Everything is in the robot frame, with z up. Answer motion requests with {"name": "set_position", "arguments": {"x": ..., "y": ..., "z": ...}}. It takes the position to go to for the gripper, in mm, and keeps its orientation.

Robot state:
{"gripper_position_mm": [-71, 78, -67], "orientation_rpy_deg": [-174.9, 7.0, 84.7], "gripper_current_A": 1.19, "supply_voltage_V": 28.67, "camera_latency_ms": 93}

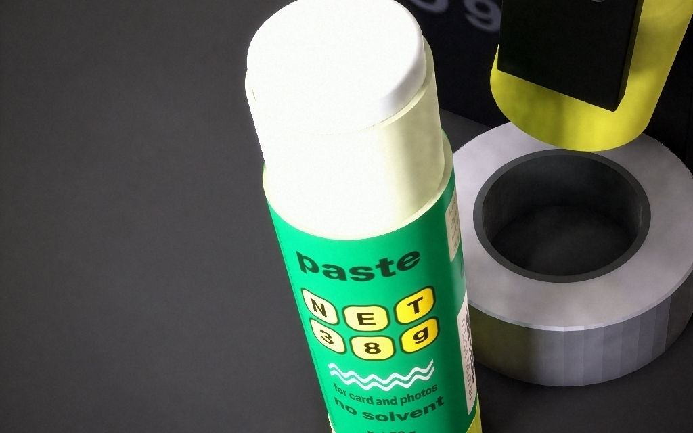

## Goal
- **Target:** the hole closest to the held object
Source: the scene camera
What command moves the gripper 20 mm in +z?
{"name": "set_position", "arguments": {"x": -71, "y": 78, "z": -47}}

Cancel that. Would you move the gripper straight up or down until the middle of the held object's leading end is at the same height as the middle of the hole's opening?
{"name": "set_position", "arguments": {"x": -71, "y": 78, "z": -105}}

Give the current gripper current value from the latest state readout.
1.19 A
